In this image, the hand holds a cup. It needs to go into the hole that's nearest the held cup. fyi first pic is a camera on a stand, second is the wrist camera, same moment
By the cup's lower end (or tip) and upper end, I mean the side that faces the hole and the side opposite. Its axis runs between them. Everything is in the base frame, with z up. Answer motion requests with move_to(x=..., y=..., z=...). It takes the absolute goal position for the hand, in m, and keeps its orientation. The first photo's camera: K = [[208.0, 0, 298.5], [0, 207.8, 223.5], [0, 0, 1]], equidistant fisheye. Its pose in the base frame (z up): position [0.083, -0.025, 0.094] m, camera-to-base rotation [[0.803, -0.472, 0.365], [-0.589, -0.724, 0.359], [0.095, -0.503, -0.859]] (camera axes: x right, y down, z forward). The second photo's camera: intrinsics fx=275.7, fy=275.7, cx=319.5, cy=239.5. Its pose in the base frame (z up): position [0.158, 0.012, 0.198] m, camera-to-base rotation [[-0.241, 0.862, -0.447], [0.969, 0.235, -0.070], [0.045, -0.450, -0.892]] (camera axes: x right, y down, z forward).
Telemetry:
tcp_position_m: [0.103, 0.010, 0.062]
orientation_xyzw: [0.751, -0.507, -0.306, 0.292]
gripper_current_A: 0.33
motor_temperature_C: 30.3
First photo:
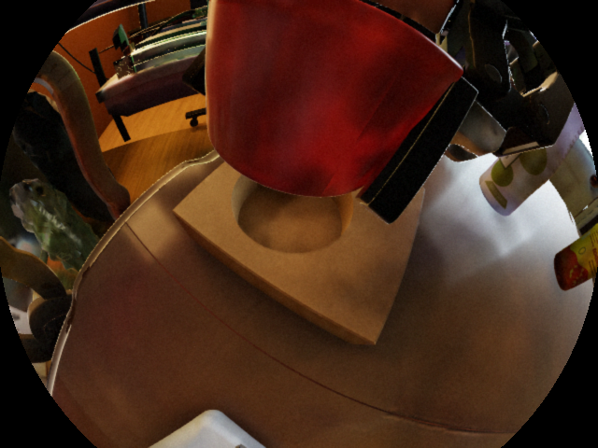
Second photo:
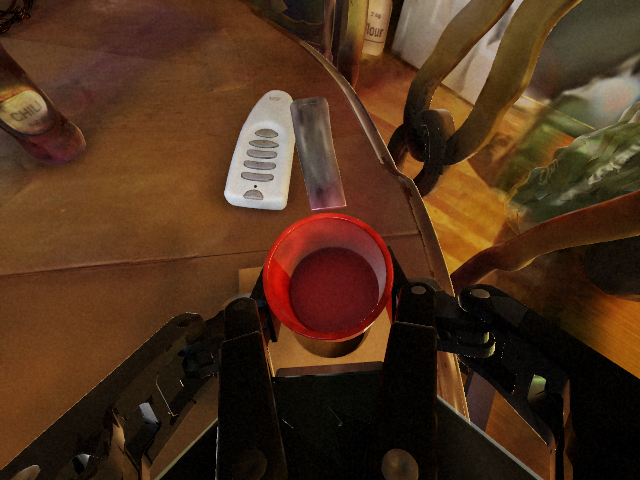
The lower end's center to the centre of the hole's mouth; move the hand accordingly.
move_to(x=0.106, y=0.012, z=0.026)

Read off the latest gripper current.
0.33 A

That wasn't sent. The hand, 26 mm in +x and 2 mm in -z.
move_to(x=0.129, y=0.010, z=0.060)
